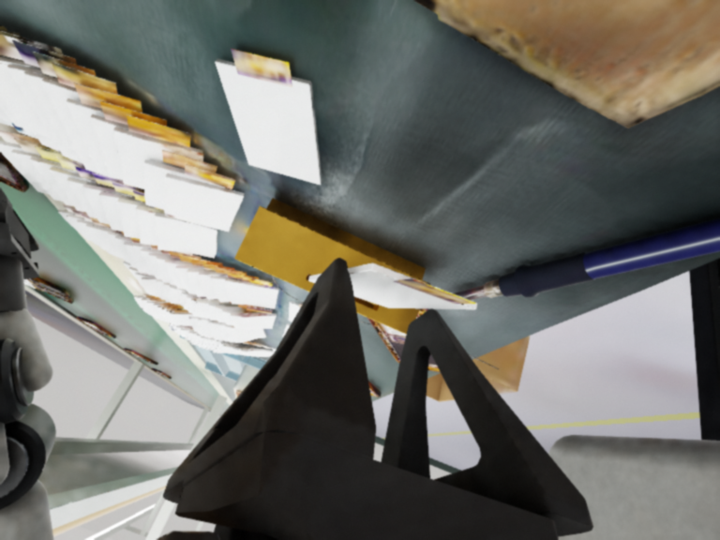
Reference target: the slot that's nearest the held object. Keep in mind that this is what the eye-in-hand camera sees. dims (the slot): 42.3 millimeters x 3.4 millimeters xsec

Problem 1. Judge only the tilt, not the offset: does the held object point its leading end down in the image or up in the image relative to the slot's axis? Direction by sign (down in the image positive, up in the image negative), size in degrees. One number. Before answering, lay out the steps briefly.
Leading end at (350, 292)
50 mm back along its center line: (414, 290)
If it were straight, that would be at (367, 291)
The difference has a component of 1.3 px up in the image
At about 3.09 px/mm, that's 1.3 / 3.09 = 0.4 mm
Its rear end leans asin(0.4 / 50) = 0° that way
Answer: 0
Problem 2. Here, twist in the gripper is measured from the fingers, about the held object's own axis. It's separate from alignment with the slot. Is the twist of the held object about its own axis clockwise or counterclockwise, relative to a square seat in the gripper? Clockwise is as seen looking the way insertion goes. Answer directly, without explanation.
counterclockwise
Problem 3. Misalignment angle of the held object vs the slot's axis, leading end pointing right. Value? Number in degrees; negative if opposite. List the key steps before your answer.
Leading end at (350, 292)
50 mm back along its center line: (414, 290)
If it were straight, that would be at (367, 291)
The difference has a component of 48.7 px right
At about 3.03 px/mm, that's 48.7 / 3.03 = 16.1 mm
Its rear end leans asin(16.1 / 50) = 19° that way, so its leading end points left
Answer: -19
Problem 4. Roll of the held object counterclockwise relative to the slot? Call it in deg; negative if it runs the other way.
7
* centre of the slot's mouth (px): (342, 292)
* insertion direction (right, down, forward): [-0.13, 0.06, 0.99]
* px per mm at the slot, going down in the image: 1.9
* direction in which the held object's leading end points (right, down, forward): [-0.44, 0.06, 0.89]
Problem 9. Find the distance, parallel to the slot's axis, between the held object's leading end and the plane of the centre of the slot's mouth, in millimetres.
Unclear when looking along the axis: roughly 28 to 50 mm. A look from the side would help.
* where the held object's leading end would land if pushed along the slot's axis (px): (343, 292)
